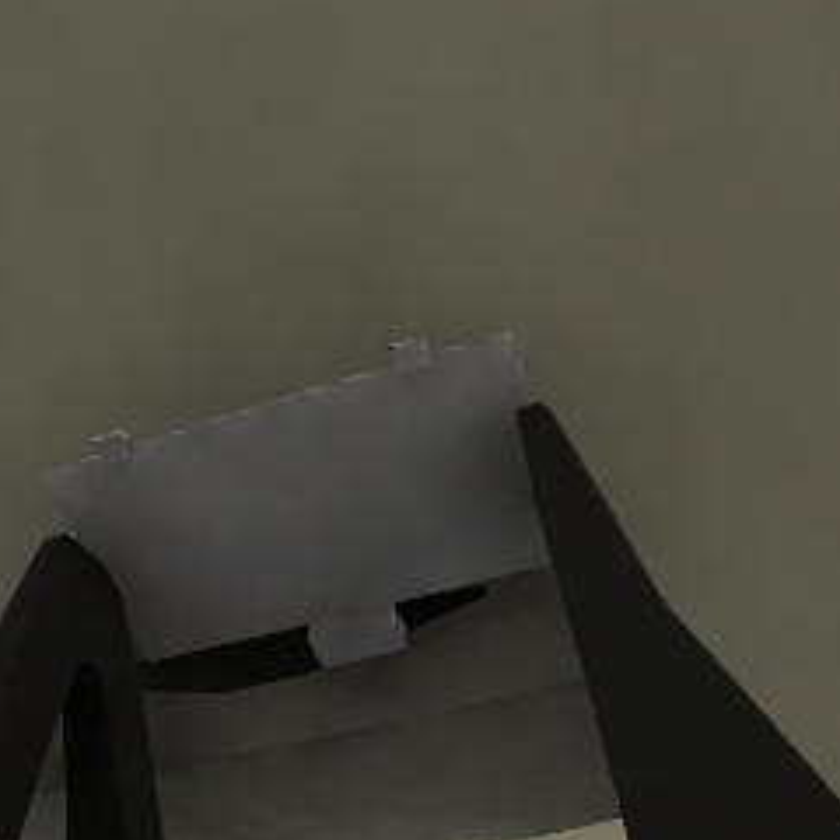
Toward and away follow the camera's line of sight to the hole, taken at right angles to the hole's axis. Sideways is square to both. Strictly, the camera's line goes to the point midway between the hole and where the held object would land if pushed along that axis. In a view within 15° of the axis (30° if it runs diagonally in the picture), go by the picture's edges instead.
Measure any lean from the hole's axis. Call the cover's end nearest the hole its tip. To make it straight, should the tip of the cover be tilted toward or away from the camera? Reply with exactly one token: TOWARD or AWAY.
AWAY
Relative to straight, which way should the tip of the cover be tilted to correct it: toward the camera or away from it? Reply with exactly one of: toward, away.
away
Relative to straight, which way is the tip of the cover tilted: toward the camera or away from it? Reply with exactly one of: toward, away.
toward
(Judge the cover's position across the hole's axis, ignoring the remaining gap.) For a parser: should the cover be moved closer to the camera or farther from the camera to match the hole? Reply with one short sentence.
It should be moved farther from the camera.
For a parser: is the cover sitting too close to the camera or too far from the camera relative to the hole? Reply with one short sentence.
It is too close to the camera.
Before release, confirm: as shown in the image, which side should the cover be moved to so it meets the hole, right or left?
Left
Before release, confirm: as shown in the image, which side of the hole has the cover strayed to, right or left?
Right
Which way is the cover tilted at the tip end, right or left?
Left
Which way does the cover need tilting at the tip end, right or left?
Right
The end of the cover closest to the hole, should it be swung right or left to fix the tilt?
It should be swung right.
